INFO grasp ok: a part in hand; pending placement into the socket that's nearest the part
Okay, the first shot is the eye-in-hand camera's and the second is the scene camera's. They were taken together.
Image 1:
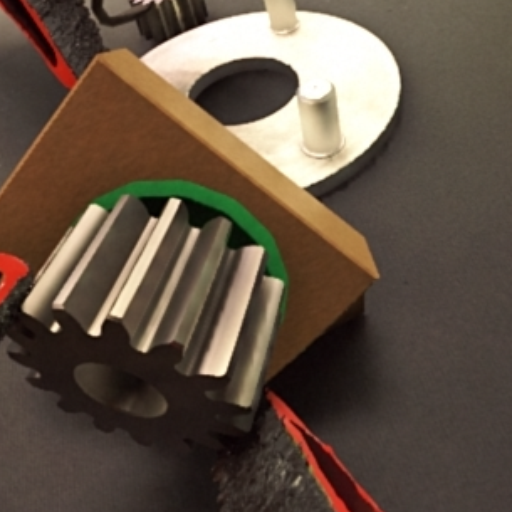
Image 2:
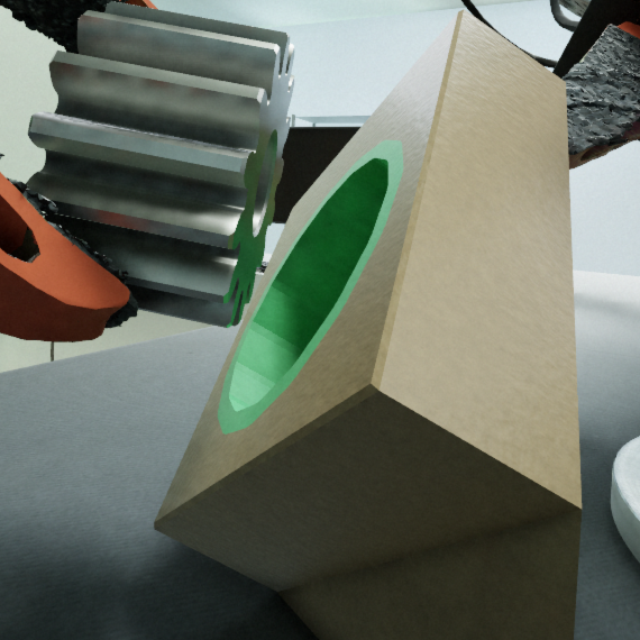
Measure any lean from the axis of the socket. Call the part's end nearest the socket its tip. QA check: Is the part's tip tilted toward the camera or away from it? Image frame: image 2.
The tip is tilted 13.5° toward the camera.

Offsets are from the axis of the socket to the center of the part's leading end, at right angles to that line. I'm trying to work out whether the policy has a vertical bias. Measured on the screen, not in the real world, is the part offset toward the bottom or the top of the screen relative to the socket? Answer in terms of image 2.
Top

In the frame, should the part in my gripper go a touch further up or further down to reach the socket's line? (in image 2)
down

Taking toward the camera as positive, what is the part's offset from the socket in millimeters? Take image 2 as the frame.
4.8 mm

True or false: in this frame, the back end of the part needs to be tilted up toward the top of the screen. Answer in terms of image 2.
True
